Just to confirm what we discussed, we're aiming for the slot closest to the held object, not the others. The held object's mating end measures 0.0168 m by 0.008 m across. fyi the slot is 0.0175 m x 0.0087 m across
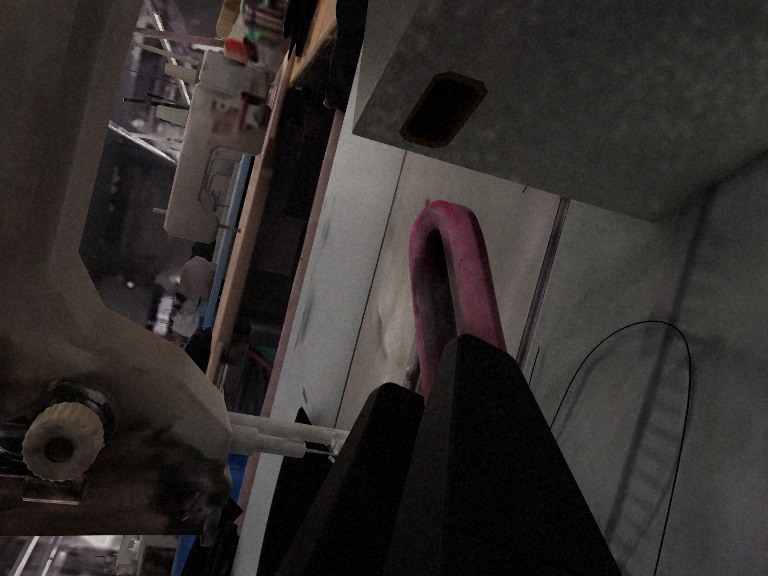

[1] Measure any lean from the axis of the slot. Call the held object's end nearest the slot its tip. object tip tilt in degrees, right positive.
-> -11
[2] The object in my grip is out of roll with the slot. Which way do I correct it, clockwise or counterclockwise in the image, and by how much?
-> Counterclockwise, by 10°.
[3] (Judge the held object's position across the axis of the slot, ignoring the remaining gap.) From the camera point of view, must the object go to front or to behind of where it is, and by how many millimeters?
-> To front, 7.8 mm
